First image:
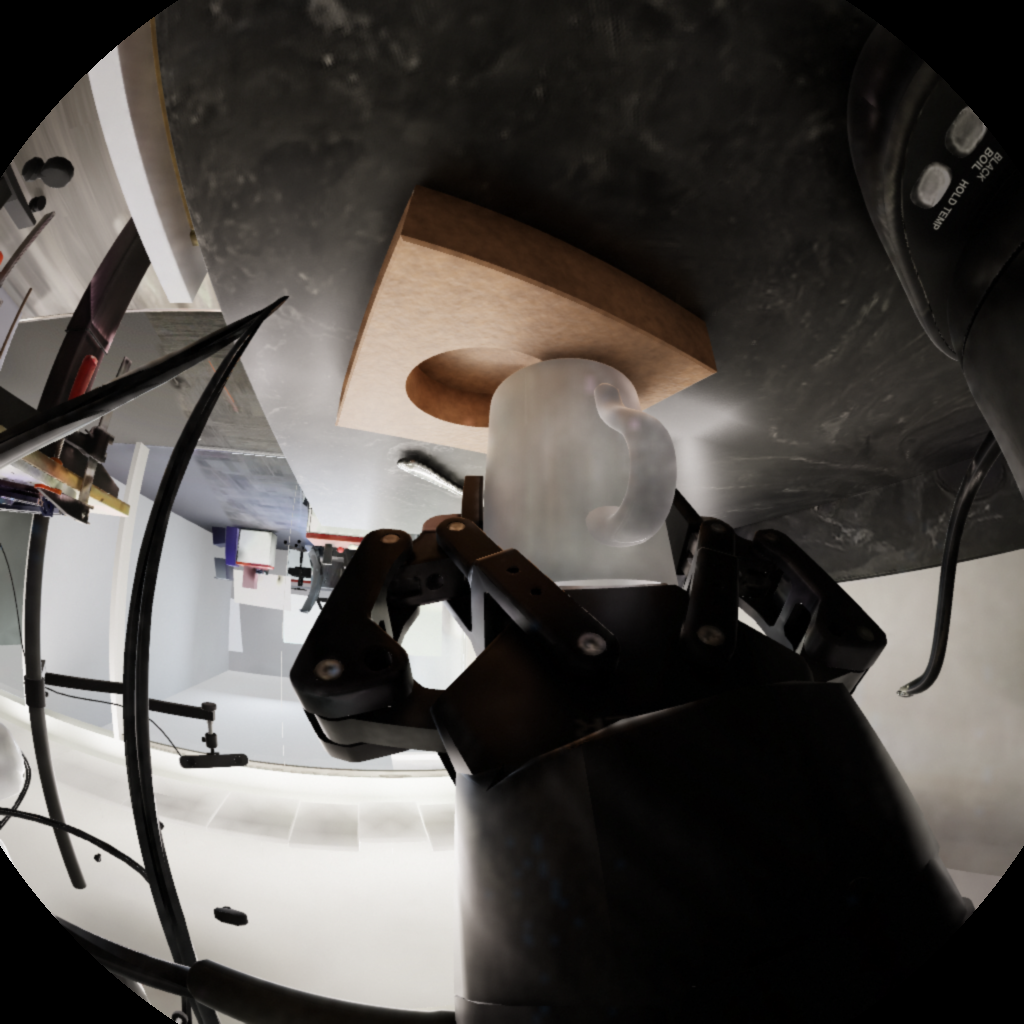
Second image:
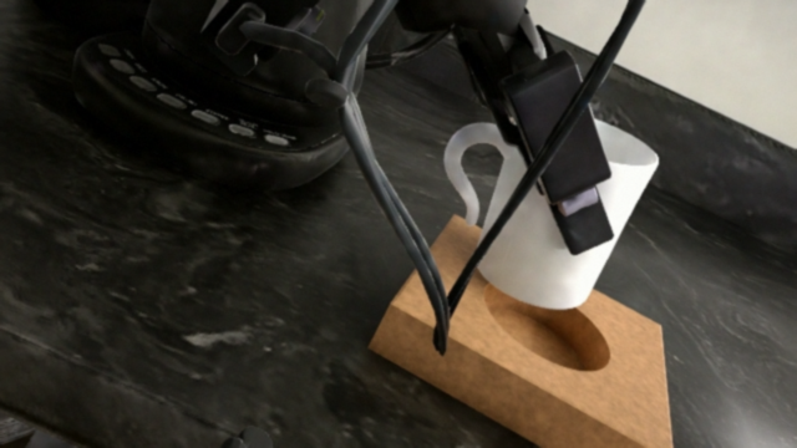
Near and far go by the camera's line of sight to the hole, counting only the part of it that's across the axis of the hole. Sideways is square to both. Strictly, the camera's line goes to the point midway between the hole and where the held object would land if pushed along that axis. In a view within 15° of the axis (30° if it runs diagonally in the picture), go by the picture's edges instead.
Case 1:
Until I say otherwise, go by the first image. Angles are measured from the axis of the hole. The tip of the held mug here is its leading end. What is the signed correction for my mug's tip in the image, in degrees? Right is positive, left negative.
1.6°
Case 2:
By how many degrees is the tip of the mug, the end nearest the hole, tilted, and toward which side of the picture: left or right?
1.6° to the left
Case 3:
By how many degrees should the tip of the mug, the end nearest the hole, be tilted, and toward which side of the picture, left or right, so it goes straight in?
1.6° to the right
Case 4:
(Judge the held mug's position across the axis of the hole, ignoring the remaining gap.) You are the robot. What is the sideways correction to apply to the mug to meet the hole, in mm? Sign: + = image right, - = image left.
-34.2 mm
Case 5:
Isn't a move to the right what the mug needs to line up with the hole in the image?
No
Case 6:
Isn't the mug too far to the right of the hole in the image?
Yes
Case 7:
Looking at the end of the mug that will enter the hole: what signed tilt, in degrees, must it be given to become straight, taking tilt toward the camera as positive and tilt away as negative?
8.3°
